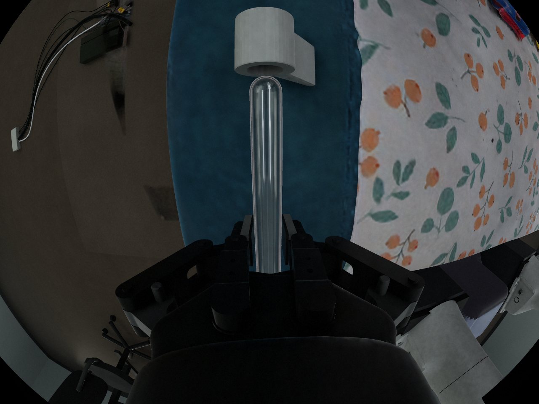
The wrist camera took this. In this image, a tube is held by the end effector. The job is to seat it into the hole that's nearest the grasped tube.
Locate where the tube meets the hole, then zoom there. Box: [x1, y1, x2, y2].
[180, 30, 350, 200]
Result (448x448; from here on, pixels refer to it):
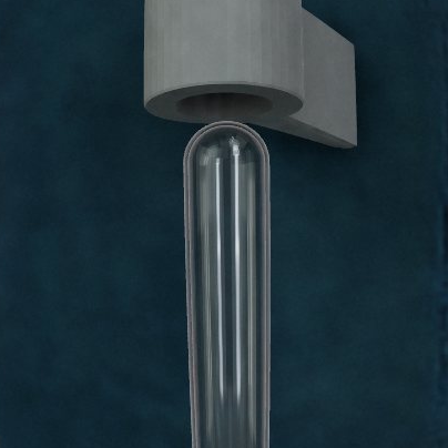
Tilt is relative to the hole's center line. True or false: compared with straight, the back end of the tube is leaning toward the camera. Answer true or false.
false
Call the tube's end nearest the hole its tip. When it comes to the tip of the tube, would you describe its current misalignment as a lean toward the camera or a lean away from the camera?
Toward
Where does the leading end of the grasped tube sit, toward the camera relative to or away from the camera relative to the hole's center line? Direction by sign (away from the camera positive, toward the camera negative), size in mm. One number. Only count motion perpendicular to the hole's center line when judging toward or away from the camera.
-8.0
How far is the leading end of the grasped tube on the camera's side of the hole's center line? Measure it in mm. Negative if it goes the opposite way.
8.0
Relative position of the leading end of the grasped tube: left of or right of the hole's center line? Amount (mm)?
Right, 0.4 mm
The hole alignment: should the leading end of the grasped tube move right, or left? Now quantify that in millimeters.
Left, 0.4 mm
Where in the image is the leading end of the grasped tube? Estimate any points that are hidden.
x=226, y=121
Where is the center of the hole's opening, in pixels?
x=224, y=106
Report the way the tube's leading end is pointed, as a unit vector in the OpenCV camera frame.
[-0.01, -0.92, -0.38]
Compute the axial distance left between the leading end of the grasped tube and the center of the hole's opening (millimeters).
6.1 mm
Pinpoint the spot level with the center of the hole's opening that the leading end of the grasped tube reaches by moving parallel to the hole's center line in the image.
x=225, y=97
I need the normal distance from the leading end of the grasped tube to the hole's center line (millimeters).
8.0 mm
